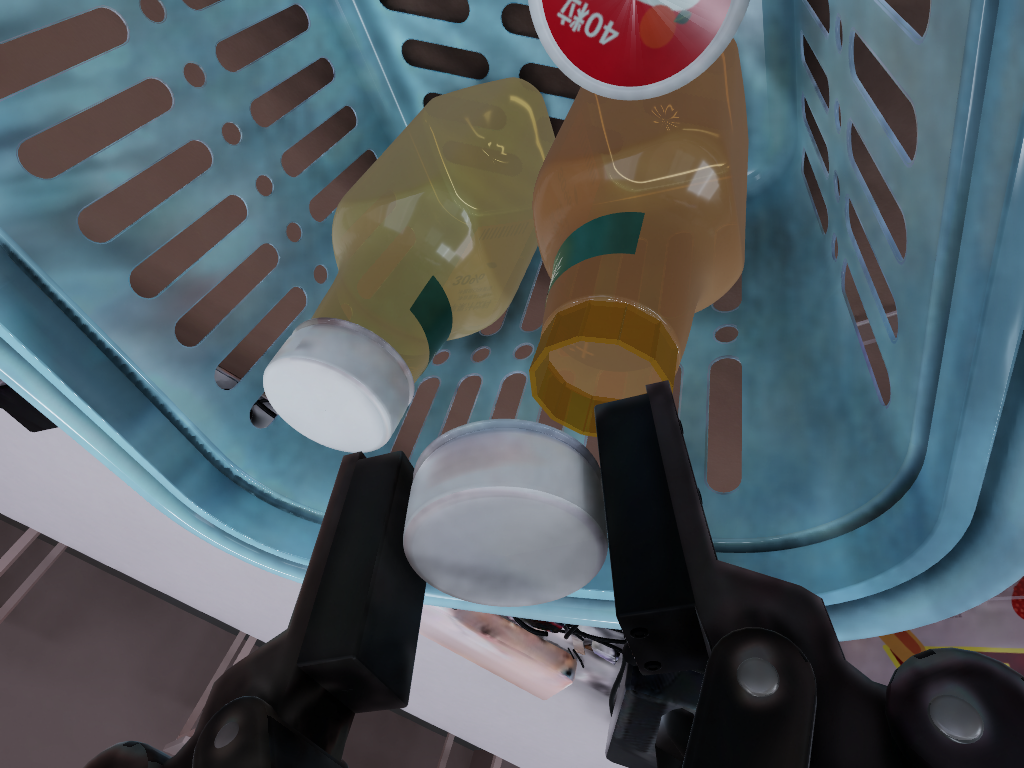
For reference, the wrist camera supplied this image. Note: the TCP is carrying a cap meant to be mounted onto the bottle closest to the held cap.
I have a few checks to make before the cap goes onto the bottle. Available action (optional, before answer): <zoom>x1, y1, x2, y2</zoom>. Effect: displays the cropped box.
<zoom>360, 210, 820, 670</zoom>
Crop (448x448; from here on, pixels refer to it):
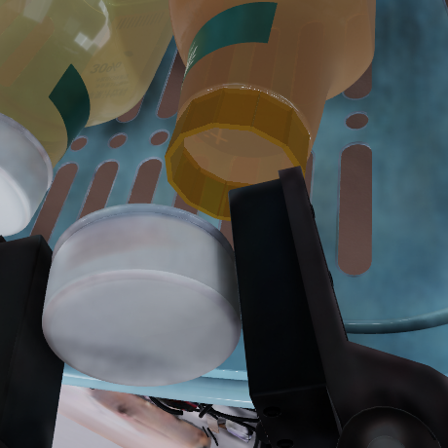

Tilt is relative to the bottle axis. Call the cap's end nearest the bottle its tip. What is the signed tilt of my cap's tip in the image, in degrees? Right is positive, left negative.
-13°

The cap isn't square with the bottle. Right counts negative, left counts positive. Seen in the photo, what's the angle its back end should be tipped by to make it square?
13°

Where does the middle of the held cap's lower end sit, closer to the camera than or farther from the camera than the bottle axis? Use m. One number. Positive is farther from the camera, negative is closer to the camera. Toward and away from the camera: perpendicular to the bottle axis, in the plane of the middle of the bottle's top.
0.006

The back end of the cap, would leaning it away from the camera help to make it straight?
Yes

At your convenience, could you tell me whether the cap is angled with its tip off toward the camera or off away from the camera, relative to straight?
Away
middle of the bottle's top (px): x=232, y=177
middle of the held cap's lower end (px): x=143, y=268
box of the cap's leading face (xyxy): [52, 201, 236, 322]
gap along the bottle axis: 0.027 m
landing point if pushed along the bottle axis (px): x=174, y=178
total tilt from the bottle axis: 15°
